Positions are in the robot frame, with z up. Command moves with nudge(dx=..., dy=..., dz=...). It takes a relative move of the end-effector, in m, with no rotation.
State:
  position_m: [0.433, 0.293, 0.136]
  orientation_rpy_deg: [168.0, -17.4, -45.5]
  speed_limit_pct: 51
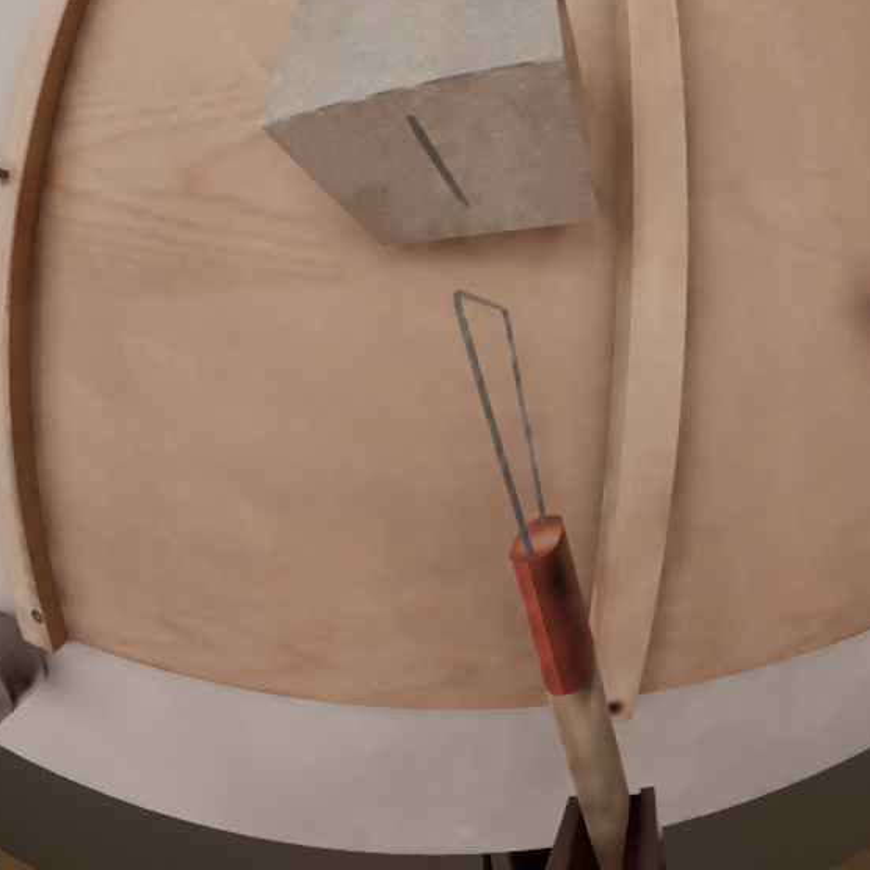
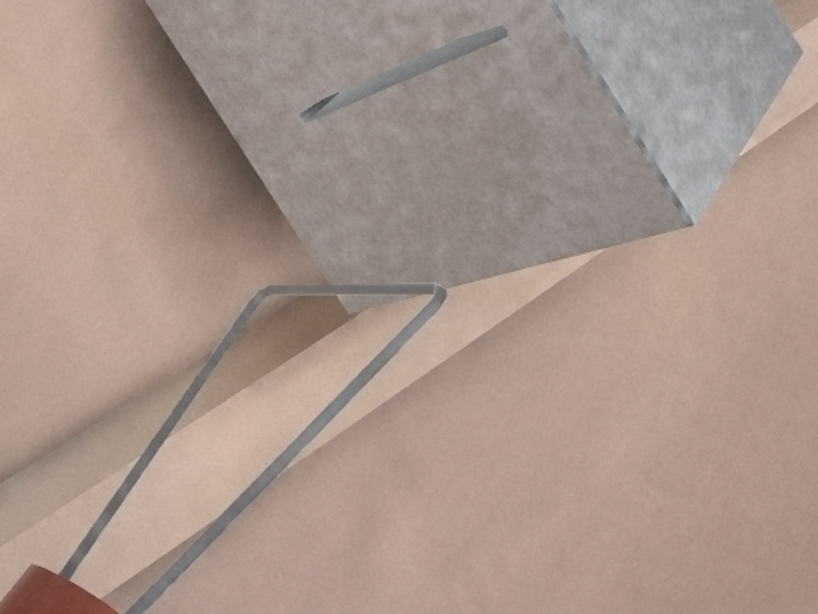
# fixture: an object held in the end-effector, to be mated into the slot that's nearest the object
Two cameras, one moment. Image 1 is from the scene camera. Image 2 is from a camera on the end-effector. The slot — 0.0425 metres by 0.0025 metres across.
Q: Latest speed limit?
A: 51%
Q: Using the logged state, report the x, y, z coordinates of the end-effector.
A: [0.433, 0.293, 0.136]
